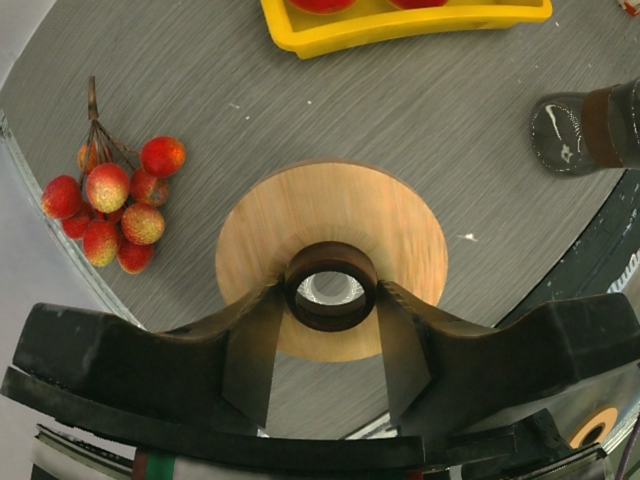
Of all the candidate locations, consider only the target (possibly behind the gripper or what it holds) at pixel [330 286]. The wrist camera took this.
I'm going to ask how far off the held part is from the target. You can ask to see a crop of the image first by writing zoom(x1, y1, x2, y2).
zoom(140, 140, 470, 470)
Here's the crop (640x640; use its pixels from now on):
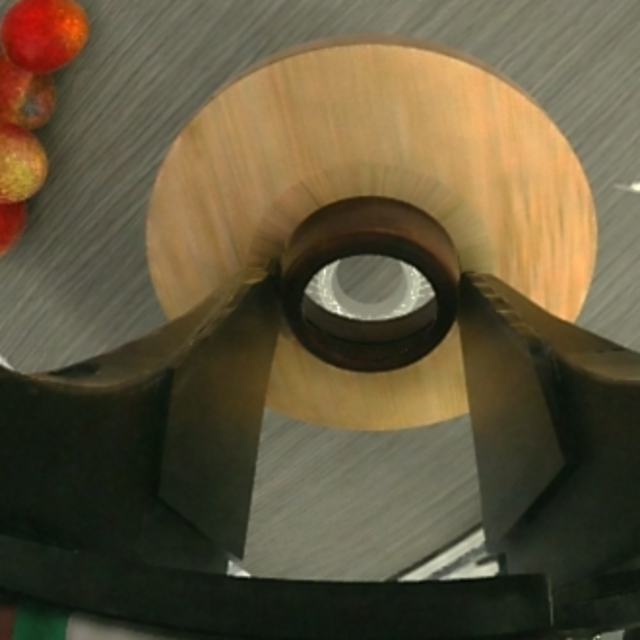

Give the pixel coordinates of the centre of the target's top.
(369, 285)

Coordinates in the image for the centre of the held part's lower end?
(370, 252)

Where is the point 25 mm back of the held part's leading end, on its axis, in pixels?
(369, 306)

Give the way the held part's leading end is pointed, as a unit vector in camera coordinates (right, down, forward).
[0.05, -0.44, 0.90]

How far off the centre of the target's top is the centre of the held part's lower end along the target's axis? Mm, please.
25 mm

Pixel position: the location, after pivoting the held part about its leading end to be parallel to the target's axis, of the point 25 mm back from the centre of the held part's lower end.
(370, 282)

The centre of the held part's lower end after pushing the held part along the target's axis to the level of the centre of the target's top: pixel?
(371, 229)

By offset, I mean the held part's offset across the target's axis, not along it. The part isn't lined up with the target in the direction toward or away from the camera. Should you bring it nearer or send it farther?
Farther

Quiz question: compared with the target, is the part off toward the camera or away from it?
Toward it

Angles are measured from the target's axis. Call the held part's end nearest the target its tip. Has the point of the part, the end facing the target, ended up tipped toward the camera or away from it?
Toward the camera

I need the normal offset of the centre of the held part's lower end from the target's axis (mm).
19 mm
